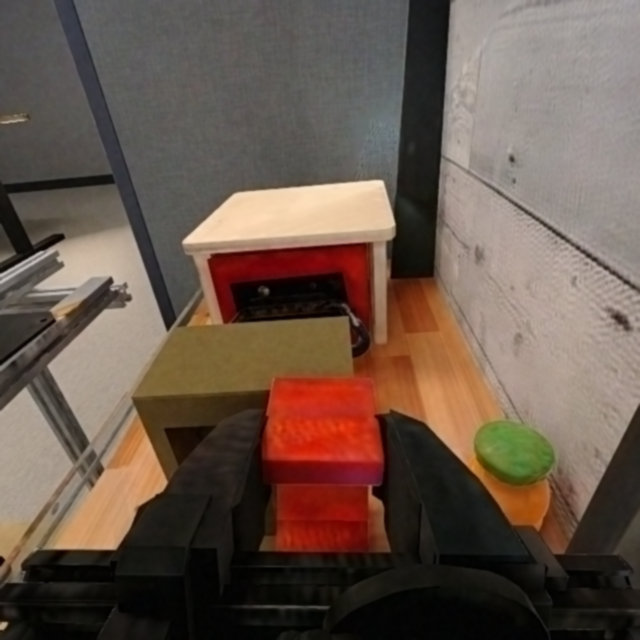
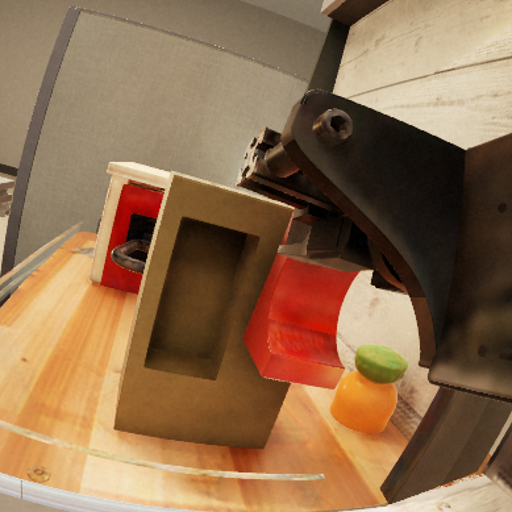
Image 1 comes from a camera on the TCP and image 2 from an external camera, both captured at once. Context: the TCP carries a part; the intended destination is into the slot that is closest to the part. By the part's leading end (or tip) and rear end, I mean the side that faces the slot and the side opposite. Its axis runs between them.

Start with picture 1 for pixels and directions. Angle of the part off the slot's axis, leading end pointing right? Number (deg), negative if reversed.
0

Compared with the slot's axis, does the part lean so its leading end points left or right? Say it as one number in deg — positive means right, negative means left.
0

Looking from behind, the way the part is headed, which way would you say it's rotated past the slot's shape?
Clockwise.

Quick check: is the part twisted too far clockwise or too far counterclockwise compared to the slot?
clockwise

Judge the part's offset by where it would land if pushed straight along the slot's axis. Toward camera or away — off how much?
27.4 mm toward the camera.

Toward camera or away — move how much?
27.4 mm away from the camera.

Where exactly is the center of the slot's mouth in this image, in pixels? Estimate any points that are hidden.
(227,487)

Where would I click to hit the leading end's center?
(323,448)

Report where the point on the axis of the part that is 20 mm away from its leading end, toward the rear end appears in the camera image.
(322,504)

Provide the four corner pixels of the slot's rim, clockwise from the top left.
(163,428), (253,423), (280,535), (207,537)

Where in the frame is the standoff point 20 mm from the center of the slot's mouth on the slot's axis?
(213,542)

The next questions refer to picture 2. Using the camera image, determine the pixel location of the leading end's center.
(303,278)

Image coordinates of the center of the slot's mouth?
(199,305)

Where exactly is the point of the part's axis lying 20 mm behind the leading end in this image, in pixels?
(324,296)

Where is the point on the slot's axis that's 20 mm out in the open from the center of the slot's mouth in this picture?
(205,327)

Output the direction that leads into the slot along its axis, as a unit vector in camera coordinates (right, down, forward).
[-0.22, -0.14, 0.96]

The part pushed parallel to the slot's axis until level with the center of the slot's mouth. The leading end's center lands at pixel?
(302,277)

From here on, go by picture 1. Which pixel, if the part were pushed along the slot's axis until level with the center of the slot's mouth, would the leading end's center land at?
(323,445)

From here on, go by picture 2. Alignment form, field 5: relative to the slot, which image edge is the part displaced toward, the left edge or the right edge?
Right edge

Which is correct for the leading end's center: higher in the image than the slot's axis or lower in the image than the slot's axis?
Higher

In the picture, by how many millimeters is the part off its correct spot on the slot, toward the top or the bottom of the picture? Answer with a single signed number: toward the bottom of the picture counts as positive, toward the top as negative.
-8.0 mm

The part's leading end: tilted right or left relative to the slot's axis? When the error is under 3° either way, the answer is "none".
none

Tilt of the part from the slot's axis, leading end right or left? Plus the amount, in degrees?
0°
